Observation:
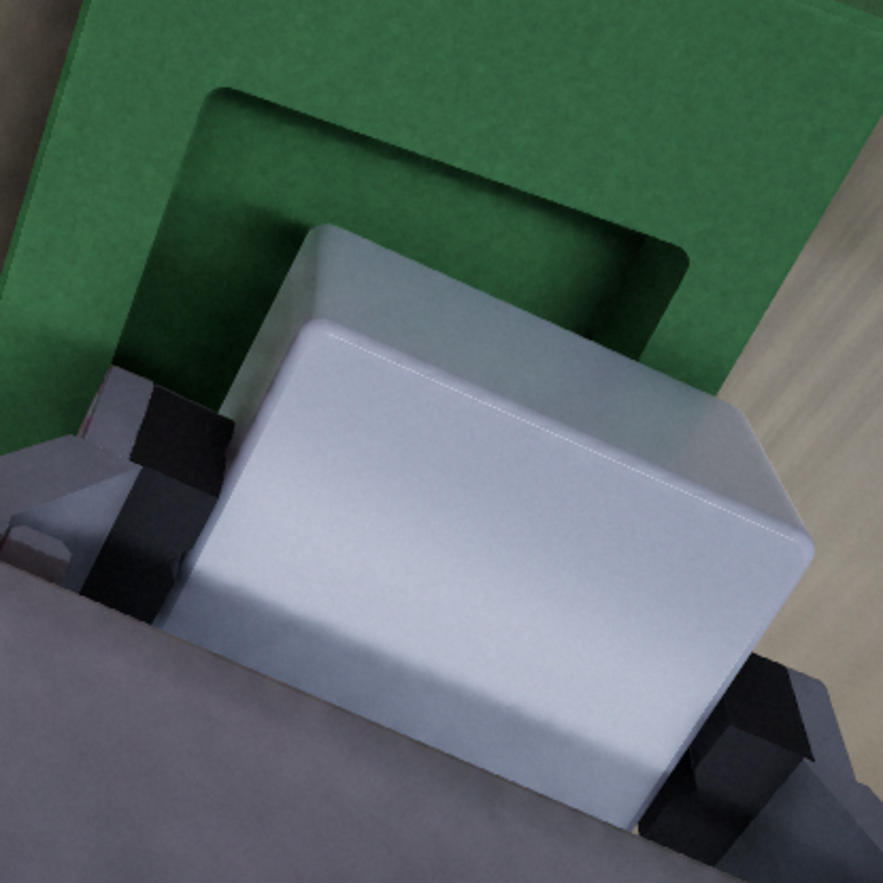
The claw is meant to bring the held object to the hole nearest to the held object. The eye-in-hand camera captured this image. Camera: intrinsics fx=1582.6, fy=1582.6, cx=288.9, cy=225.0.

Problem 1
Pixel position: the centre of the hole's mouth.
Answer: (366, 370)

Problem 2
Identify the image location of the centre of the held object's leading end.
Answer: (428, 510)

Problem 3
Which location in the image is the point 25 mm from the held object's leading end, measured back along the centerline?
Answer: (438, 631)

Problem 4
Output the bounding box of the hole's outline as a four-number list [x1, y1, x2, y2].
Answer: [71, 80, 697, 614]

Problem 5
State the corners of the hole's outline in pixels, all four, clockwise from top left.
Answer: (210, 80), (697, 252), (497, 614), (71, 474)

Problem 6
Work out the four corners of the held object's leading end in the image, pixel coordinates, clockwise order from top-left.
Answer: (316, 215), (753, 413), (528, 772), (123, 602)

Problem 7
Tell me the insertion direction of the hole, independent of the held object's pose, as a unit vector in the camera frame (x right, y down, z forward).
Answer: [0.08, -0.47, 0.88]

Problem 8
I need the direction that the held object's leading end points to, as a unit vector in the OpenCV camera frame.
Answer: [0.04, -0.33, 0.94]

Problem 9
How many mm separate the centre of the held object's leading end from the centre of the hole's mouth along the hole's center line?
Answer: 6.2 mm

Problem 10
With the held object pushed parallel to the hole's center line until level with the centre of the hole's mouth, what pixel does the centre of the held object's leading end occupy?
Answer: (428, 478)

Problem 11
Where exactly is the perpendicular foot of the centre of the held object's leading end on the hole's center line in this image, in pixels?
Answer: (363, 400)

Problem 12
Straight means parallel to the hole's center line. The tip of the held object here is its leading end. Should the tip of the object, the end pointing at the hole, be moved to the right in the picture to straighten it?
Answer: Yes

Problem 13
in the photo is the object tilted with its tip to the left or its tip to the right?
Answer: left

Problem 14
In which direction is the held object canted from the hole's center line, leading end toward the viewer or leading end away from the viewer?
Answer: Away

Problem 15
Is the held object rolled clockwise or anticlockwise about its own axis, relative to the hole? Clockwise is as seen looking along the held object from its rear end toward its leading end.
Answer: Clockwise

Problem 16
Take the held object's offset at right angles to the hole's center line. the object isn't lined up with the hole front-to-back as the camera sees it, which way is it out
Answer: back, away from the camera

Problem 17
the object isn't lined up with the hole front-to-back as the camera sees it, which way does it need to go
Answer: forward, toward the camera

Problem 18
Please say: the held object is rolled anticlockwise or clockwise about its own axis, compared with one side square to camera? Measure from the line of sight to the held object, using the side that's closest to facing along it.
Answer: Clockwise

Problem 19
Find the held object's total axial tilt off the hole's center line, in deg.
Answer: 9°
